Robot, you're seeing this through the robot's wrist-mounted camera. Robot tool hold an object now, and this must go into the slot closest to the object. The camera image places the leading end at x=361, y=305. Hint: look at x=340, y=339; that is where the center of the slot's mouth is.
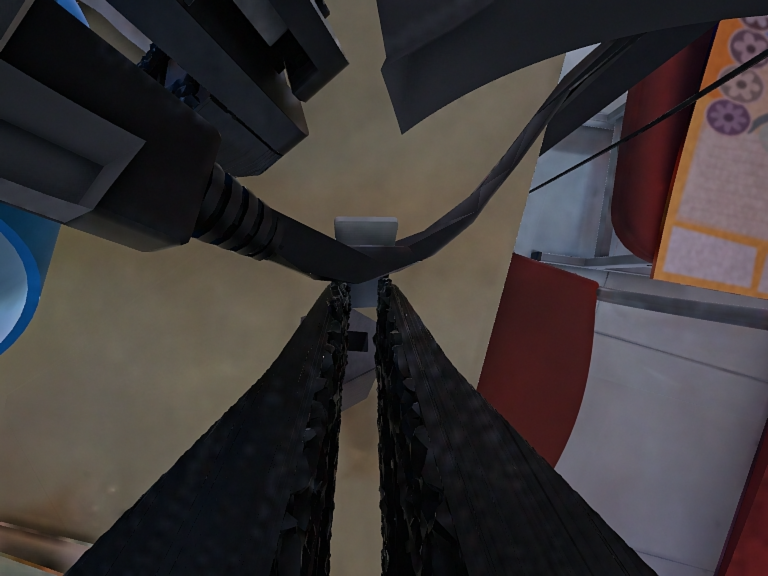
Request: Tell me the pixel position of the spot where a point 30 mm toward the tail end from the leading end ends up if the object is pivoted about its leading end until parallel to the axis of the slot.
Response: x=384, y=216
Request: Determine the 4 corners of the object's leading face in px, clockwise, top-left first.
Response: x=340, y=304, x=382, y=302, x=383, y=307, x=340, y=309
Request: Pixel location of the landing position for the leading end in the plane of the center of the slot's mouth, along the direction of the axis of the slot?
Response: x=353, y=340
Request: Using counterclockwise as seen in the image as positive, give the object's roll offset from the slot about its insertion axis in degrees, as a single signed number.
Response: 5.1
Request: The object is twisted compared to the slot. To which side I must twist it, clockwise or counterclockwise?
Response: Clockwise
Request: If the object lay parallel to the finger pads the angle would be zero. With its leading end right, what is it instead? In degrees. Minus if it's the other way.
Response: -0.1
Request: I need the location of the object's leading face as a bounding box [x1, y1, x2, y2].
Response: [340, 302, 383, 309]
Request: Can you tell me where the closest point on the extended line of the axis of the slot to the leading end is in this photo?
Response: x=346, y=305
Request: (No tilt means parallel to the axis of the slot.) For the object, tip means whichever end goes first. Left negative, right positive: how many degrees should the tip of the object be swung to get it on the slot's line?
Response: -5.8°
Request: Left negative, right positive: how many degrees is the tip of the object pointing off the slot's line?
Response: 5.8°
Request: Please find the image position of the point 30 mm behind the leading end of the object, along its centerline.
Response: x=367, y=223
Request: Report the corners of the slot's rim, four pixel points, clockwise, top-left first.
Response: x=312, y=327, x=368, y=332, x=368, y=352, x=309, y=348
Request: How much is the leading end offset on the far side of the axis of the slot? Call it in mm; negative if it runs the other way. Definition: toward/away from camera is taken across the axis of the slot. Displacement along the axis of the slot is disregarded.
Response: 0.8
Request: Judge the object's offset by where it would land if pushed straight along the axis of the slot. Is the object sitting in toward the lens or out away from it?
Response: out
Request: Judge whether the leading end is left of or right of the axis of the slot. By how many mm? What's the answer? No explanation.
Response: Right, 4.1 mm
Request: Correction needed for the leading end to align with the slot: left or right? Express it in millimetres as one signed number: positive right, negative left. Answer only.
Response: -4.1
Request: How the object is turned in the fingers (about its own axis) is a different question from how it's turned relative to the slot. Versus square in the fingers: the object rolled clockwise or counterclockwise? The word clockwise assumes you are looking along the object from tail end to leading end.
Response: Counterclockwise
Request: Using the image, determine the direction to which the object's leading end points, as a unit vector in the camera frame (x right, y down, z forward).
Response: [-0.10, 0.58, 0.81]
